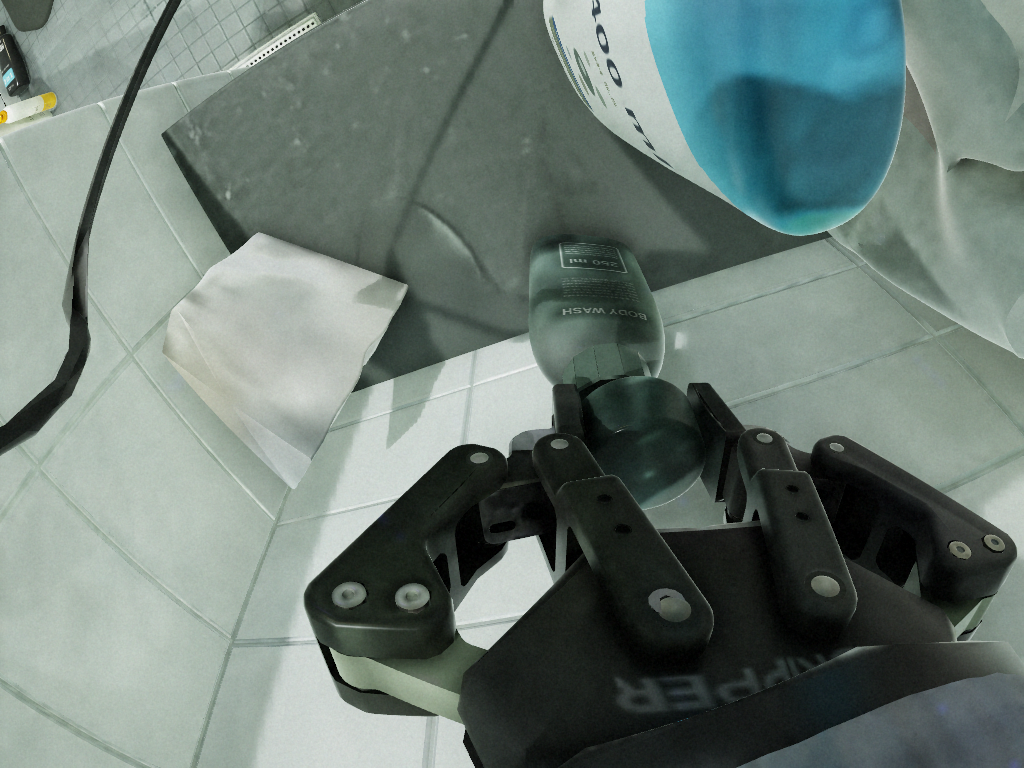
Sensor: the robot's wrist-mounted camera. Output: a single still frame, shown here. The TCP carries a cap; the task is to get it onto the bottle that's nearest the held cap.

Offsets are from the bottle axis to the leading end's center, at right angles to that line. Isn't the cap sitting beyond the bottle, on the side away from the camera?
No
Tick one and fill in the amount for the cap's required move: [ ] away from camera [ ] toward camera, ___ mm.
Away from camera, 7.9 mm
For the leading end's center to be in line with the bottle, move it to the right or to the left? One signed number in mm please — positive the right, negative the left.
-6.1
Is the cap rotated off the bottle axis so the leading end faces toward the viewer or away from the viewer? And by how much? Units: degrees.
away, 1°
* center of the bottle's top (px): [612, 413]
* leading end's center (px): [632, 419]
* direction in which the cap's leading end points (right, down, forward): [0.02, -0.57, 0.82]
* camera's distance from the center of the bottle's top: 18.4 cm
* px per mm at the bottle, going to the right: 2.9
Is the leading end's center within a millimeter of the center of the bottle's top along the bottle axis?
no
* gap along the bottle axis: 14.4 mm
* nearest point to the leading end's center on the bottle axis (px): [617, 441]
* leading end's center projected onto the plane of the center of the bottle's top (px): [625, 391]
